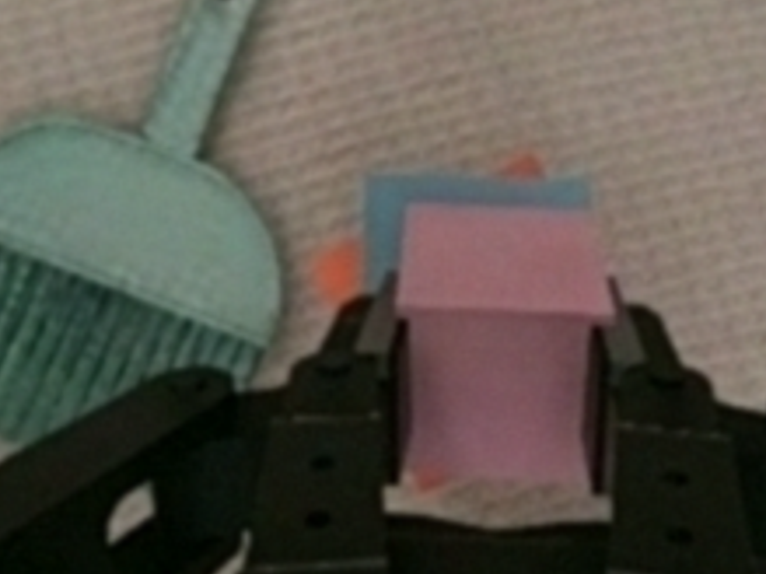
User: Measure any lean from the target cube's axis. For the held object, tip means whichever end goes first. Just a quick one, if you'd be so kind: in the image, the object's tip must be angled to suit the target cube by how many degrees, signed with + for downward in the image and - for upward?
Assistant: +34.7°
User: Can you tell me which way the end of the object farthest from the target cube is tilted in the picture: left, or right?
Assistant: Left
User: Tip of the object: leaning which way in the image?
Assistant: Right
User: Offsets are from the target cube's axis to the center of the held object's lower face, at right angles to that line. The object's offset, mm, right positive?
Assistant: 2.6 mm
